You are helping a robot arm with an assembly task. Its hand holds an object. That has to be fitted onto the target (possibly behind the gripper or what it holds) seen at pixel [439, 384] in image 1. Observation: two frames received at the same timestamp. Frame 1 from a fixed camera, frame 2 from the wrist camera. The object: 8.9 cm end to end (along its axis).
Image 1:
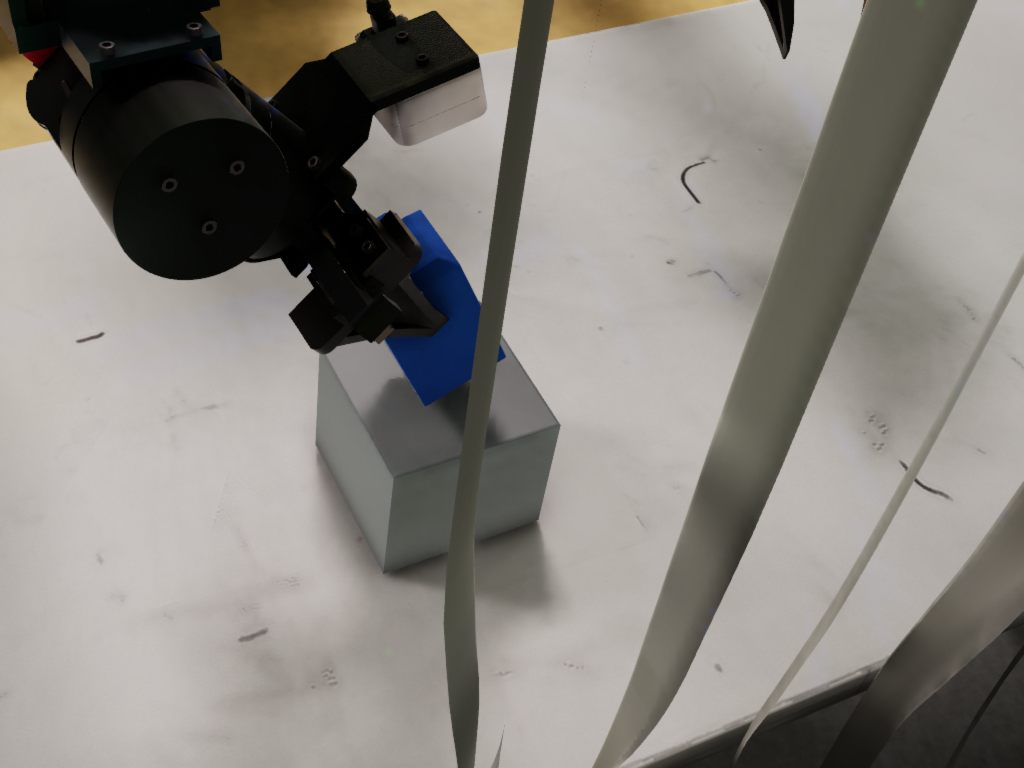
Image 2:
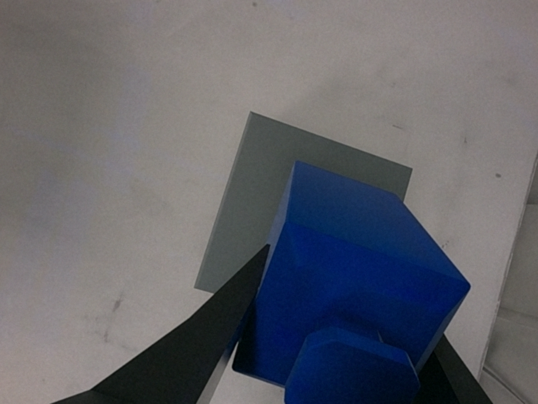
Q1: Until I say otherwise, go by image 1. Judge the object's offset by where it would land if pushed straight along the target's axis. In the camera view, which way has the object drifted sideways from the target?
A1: To the right
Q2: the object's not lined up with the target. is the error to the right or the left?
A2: to the right
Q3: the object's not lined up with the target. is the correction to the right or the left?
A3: to the left
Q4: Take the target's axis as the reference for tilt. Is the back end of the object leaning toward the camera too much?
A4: Yes
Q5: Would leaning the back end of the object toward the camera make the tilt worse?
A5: Yes
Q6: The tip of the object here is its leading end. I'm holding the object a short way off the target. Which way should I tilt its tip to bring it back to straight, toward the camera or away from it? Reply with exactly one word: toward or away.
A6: toward
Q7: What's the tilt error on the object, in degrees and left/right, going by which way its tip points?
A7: 23.8° right
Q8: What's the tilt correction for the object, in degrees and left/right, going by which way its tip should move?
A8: 23.8° left
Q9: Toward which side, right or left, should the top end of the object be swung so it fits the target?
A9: right
